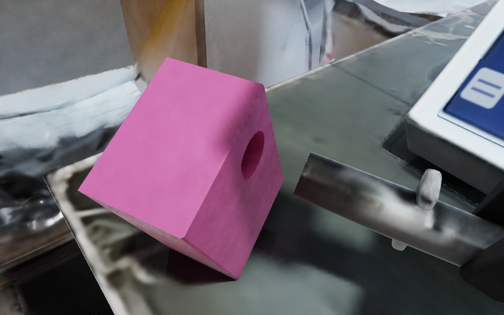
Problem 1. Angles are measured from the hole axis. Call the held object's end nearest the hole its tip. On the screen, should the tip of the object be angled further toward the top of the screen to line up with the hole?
No

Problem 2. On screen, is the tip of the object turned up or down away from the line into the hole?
up

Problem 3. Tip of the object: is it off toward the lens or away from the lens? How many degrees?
Toward the lens, 8.5°

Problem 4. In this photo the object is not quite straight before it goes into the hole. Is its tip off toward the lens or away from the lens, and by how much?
Toward the lens, 8.5°

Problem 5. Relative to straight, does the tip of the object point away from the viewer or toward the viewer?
toward
